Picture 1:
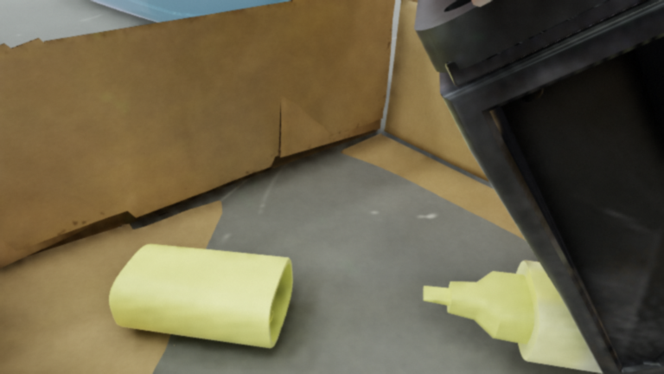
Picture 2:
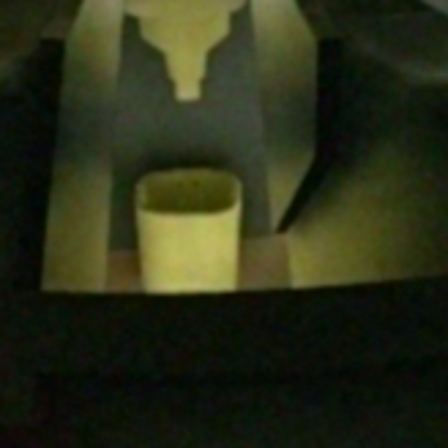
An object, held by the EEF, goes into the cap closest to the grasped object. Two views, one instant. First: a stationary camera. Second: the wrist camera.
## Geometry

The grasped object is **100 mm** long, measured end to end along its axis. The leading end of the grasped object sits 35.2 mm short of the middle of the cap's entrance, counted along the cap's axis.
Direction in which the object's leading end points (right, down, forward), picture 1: [-0.99, -0.13, 0.10]
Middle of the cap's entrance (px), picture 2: x=187, y=191
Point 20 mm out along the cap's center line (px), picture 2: x=186, y=126
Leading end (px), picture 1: x=423, y=293
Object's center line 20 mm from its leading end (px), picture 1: x=510, y=306

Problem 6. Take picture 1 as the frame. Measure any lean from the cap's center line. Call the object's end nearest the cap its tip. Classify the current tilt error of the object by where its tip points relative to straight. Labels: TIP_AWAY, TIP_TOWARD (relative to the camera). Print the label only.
TIP_TOWARD

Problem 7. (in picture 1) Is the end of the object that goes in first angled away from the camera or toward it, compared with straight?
toward
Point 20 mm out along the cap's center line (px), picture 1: x=359, y=310
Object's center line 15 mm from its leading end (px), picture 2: x=184, y=33

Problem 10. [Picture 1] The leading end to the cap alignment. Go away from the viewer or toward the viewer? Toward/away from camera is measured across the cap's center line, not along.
Away

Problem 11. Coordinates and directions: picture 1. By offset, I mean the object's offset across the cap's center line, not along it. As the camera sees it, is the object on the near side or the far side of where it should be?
the near side
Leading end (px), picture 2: x=187, y=97
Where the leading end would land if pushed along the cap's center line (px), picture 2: x=190, y=219

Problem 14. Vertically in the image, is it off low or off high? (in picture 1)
High

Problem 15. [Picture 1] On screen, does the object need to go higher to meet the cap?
No
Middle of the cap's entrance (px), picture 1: x=281, y=301

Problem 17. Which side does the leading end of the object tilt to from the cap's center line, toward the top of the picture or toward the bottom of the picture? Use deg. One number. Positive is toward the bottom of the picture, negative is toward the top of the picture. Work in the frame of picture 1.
-2.0

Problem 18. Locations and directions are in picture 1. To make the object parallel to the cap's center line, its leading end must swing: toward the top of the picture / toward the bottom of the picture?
Down
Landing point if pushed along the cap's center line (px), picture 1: x=278, y=276

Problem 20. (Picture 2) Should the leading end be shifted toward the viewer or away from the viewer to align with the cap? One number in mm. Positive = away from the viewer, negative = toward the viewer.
9.0

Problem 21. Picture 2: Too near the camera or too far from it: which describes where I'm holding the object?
Too near the camera.

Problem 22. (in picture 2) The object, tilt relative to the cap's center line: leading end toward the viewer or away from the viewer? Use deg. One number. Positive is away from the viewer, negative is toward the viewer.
-3.5

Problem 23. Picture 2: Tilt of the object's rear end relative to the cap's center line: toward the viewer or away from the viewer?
Away
